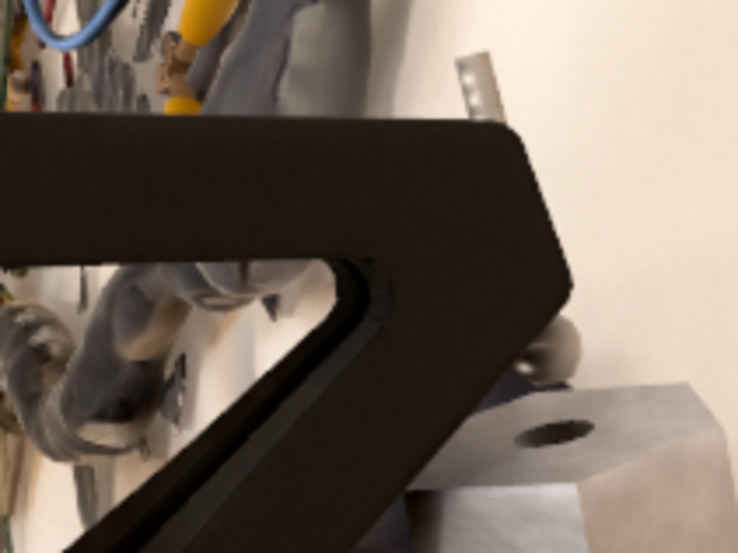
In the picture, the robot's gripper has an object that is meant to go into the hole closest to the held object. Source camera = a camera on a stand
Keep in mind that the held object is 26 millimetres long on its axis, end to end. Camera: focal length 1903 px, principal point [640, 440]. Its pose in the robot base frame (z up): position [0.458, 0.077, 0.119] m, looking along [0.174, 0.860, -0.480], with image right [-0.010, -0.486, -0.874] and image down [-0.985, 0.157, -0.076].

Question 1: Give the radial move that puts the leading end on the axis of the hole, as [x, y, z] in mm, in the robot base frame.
[-0.2, 0.4, 0.7]
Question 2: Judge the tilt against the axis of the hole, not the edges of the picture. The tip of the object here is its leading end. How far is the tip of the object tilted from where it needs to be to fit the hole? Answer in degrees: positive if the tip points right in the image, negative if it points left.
+2.9°
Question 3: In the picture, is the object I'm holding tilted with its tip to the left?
No
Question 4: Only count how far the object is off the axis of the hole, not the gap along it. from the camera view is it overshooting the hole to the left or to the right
to the right
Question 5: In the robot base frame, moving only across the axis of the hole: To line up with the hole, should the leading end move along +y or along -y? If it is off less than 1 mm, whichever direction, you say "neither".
neither
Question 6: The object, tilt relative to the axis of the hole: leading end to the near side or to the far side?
near side
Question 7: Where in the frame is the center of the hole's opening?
[553, 433]
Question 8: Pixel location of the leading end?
[554, 380]
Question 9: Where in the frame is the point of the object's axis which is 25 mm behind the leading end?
[477, 66]
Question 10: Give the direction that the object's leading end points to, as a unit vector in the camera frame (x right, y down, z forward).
[0.23, 0.95, 0.20]
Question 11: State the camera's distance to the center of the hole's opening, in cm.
15.2 cm
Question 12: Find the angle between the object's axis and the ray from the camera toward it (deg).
80.6 degrees
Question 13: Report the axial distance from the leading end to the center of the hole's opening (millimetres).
4.3 mm
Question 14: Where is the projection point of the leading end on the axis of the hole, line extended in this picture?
[544, 382]
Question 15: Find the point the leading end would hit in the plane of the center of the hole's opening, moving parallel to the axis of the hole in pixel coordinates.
[563, 431]
